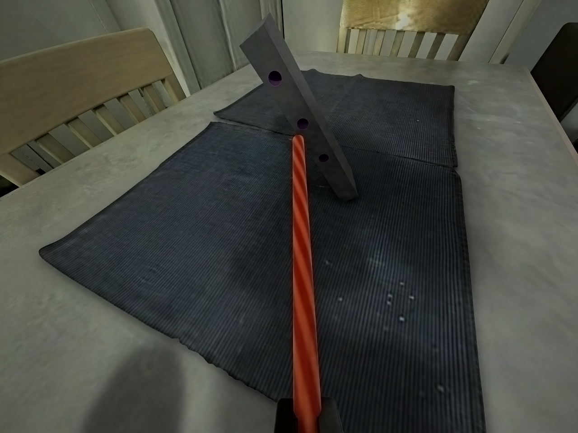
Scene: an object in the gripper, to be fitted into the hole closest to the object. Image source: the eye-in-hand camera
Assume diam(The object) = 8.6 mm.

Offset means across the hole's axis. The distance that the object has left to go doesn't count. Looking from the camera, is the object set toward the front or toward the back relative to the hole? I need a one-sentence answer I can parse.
It is set toward the front.

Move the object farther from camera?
Yes

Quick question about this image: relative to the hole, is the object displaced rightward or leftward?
It's displaced leftward.

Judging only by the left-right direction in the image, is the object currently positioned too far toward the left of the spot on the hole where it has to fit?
Yes
